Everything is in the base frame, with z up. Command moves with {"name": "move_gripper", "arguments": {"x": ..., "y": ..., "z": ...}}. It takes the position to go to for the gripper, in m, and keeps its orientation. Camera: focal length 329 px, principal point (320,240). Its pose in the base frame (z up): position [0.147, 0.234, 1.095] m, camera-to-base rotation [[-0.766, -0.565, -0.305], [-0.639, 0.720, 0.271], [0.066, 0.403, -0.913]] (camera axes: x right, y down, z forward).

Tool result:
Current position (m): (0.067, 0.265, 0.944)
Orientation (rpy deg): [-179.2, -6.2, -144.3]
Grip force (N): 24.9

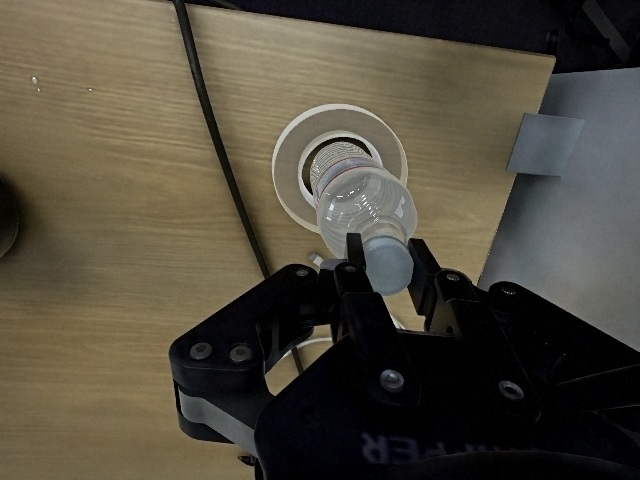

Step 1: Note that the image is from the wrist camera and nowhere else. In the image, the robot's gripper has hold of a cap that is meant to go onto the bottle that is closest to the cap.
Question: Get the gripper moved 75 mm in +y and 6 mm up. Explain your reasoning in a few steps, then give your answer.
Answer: Now at (0.067, 0.265, 0.944)
Move by (0.000, 0.075, 0.006)
x: 0.067 + 0.000 = 0.067
y: 0.265 + 0.075 = 0.340
z: 0.944 + 0.006 = 0.950
So: {"name": "move_gripper", "arguments": {"x": 0.067, "y": 0.340, "z": 0.950}}
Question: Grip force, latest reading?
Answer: 24.9 N
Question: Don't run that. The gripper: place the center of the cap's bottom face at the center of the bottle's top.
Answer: {"name": "move_gripper", "arguments": {"x": 0.068, "y": 0.261, "z": 0.939}}
